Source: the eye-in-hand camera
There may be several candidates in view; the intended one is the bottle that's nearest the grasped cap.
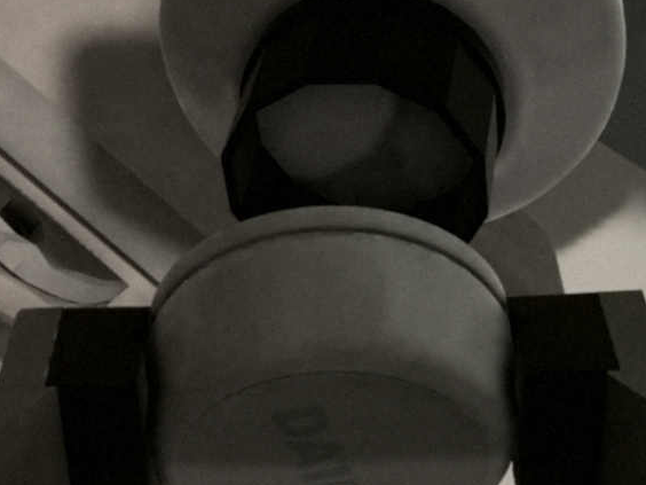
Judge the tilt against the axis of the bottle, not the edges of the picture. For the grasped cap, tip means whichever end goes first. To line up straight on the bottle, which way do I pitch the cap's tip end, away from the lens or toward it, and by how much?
Away from the lens, 6.3°

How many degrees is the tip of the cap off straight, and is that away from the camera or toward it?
6.3°, toward the camera

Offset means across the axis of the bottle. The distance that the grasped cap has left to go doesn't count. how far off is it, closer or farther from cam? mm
closer, 2.9 mm

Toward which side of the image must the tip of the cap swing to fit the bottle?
Right

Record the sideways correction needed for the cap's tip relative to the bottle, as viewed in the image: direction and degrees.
Right, 11.6°

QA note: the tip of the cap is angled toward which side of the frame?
Left

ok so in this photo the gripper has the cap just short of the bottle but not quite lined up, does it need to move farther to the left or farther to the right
farther to the left

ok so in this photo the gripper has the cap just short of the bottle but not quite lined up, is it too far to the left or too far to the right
too far to the right
